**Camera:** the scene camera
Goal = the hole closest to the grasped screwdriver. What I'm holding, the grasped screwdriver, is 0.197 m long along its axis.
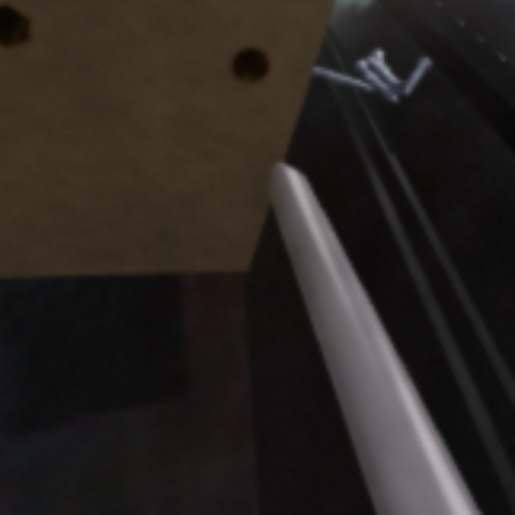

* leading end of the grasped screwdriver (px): (279, 168)
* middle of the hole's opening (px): (250, 66)
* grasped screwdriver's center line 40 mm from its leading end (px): (387, 425)
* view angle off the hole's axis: 27°
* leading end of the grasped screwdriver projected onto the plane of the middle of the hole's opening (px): (249, 89)
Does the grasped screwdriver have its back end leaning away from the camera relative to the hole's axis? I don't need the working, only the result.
no
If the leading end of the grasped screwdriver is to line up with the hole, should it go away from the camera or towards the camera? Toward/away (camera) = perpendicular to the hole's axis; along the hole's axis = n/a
towards
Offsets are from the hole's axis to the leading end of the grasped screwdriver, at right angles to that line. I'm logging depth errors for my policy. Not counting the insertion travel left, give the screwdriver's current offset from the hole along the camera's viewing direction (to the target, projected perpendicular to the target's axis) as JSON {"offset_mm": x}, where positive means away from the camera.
{"offset_mm": 4.1}
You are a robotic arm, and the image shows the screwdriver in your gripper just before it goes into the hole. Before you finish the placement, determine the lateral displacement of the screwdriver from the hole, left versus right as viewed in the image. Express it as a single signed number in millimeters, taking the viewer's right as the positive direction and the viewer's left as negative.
-1.7 mm
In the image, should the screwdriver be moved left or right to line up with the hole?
Right
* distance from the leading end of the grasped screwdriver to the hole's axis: 4.4 mm
